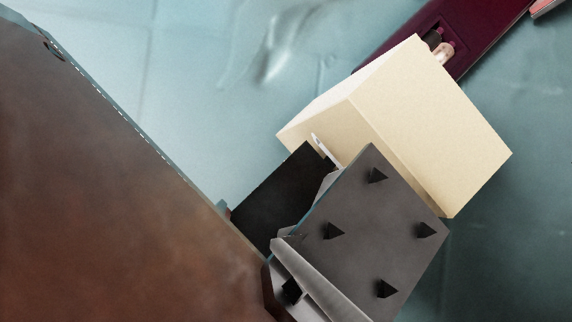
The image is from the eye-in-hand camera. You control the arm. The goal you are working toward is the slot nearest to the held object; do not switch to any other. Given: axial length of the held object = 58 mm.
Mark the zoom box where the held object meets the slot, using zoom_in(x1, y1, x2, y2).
zoom_in(220, 80, 380, 240)
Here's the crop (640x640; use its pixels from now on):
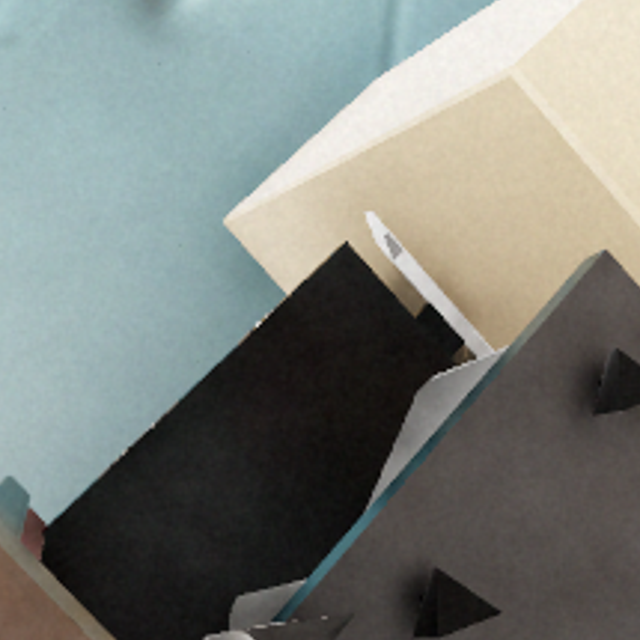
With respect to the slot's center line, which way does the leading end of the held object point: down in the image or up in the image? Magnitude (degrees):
up, 1.1°
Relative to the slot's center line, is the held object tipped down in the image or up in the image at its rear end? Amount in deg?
down, 1.1°
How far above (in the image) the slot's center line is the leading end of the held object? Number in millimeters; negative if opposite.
3.3
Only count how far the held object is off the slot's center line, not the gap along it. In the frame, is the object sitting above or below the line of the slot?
Above
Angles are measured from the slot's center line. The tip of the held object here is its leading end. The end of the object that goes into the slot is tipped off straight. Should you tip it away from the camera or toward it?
toward
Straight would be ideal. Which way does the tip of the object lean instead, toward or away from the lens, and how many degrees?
Away from the lens, 4.0°
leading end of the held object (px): (445,322)
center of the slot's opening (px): (471,339)
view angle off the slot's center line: 74.5°
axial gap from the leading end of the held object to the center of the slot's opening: 1.3 mm
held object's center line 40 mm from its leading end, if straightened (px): (179,578)
